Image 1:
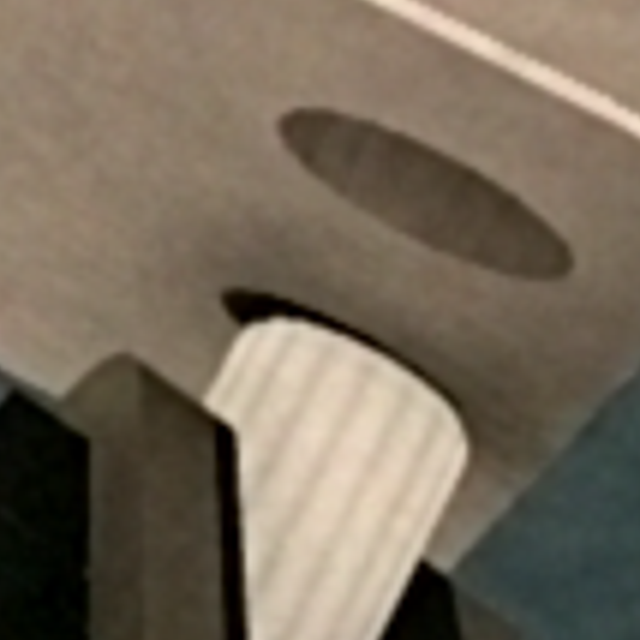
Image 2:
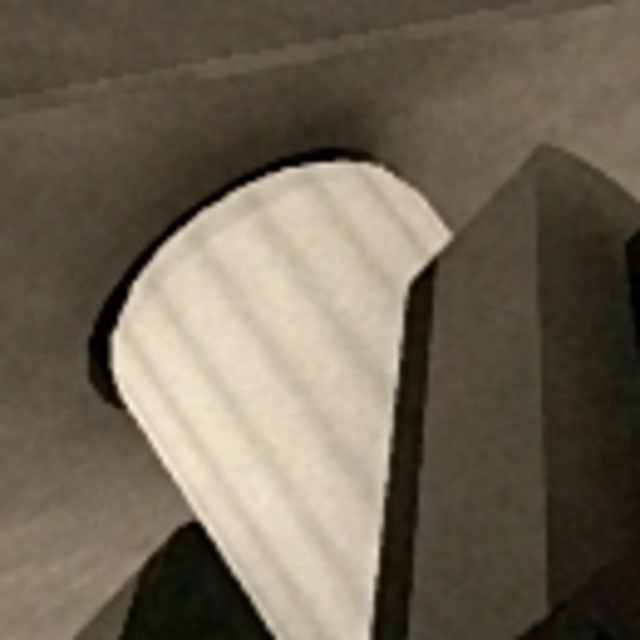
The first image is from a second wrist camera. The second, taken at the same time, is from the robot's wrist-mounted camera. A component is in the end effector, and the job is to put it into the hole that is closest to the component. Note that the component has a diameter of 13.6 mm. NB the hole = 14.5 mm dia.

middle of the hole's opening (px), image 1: [339, 358]
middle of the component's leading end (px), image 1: [362, 375]
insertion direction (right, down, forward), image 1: [0.47, -0.81, 0.36]
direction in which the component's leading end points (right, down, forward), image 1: [0.49, -0.78, 0.39]
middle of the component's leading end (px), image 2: [252, 269]
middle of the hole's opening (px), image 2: [248, 284]
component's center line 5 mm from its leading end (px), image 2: [318, 364]
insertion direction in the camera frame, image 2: [-0.56, -0.69, 0.46]
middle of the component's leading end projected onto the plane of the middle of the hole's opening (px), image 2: [246, 261]
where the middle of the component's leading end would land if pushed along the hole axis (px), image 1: [365, 368]
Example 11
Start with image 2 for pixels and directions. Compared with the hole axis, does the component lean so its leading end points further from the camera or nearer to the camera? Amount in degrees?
further, 1°
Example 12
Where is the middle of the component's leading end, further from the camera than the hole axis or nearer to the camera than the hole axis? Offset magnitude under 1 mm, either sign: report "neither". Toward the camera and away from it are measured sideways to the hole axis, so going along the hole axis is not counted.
nearer
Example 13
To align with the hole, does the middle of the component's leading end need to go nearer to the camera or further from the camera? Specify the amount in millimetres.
further, 1.6 mm
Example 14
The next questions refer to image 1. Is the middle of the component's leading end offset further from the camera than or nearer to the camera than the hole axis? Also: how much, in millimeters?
nearer, 0.7 mm
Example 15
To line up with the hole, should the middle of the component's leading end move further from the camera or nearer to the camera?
further
